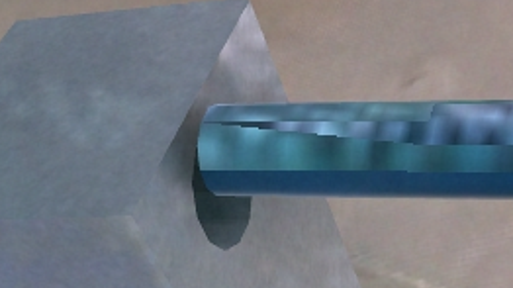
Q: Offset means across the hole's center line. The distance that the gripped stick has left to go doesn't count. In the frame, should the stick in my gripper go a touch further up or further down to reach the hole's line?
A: down
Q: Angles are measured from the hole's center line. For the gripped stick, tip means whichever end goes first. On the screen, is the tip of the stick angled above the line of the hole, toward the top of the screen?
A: Yes
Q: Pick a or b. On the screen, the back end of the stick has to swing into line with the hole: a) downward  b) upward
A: b
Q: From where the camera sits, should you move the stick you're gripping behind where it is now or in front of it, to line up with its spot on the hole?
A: Behind
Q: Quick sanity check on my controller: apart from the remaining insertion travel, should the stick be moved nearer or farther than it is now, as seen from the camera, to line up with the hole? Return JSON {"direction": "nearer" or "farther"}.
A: {"direction": "farther"}
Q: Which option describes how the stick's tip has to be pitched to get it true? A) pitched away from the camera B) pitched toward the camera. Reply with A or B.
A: A
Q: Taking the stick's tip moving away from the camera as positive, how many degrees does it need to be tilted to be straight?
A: 3°
